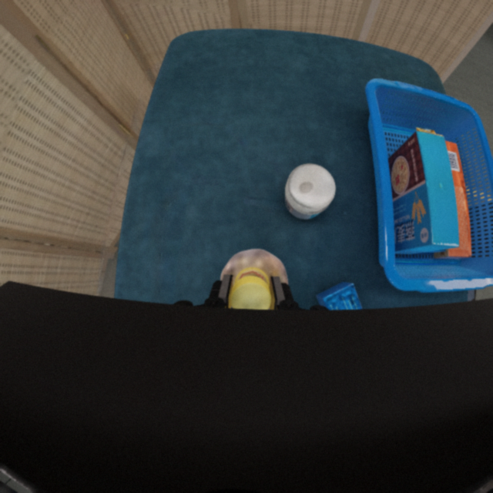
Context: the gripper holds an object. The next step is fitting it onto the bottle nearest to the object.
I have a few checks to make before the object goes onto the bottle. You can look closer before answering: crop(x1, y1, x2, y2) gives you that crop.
crop(190, 240, 290, 340)
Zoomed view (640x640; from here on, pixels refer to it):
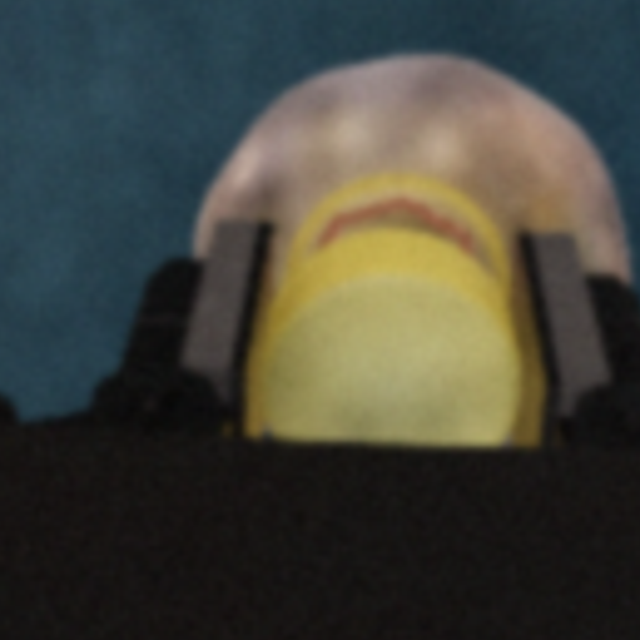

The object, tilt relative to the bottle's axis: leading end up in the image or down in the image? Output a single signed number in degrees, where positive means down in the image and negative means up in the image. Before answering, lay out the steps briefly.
Leading end at (389, 339)
10 mm back along its center line: (390, 377)
If it were straight, that would be at (383, 346)
The difference has a component of 30.8 px down in the image
At about 8.76 px/mm, that's 30.8 / 8.76 = 3.5 mm
Its back end leans asin(3.5 / 10) = 20° that way, so its leading end points up in the image
Final answer: -20

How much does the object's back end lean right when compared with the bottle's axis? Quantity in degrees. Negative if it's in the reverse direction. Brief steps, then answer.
Leading end at (389, 339)
10 mm back along its center line: (390, 377)
If it were straight, that would be at (383, 346)
The difference has a component of 7.0 px right
At about 8.84 px/mm, that's 7.0 / 8.84 = 0.8 mm
Its back end leans asin(0.8 / 10) = 5° that way, so its leading end points left
Final answer: 5

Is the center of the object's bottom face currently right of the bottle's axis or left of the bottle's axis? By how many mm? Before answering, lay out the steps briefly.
Leading end at (389, 339), bottle at (391, 292)
Gap along the axis ≈ 10.8 mm
Pushed straight on, it lands at (394, 331)
Its miss has a component of 2.9 px right
Scale that way ≈ 7.97 px/mm
Offset = 2.9 / 7.97 = 0.4 mm
Final answer: 0.4 mm right

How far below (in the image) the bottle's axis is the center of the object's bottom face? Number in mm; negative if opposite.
4.9

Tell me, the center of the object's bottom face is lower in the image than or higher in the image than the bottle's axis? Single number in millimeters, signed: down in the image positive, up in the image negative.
4.9
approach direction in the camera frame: [0.08, 0.09, 0.99]
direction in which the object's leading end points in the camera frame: [0.00, -0.26, 0.96]
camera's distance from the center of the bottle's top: 20.7 cm
